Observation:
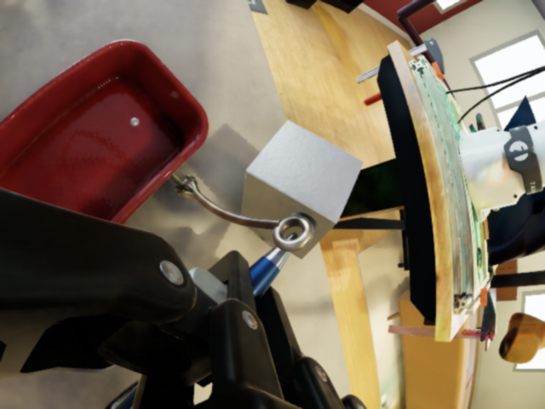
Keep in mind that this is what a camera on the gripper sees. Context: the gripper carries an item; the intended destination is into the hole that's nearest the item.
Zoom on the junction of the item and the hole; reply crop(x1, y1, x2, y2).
crop(220, 190, 360, 330)
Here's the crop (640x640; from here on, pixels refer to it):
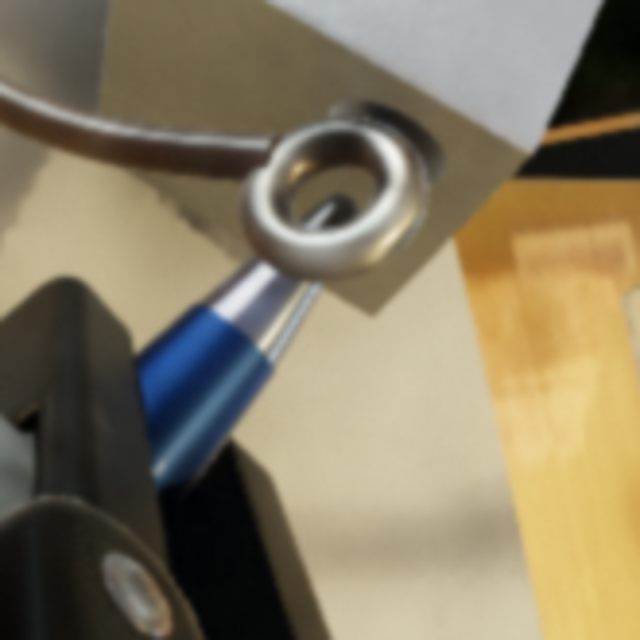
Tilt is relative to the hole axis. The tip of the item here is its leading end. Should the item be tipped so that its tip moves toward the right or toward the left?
Its tip should move toward the left.
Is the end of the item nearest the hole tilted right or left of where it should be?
right
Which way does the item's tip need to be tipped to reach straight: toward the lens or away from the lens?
Away from the lens, by 3°.
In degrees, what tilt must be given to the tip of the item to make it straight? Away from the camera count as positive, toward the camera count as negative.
+3°
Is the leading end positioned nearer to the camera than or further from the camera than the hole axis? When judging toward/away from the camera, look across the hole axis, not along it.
Further
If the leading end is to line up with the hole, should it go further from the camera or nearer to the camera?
Nearer
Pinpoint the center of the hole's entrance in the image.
[387, 143]
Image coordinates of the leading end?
[348, 203]
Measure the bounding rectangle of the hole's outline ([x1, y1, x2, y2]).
[329, 100, 446, 184]
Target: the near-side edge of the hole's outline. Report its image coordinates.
[403, 114]
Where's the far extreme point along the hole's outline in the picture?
[372, 170]
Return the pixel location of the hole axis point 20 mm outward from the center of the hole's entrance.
[265, 359]
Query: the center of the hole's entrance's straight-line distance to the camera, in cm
9.0 cm
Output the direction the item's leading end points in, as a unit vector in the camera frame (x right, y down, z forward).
[0.63, -0.67, 0.39]
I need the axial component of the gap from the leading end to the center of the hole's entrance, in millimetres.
2 mm
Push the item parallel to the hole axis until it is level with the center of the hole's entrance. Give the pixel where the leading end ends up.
[360, 180]
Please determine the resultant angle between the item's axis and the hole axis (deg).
10 degrees
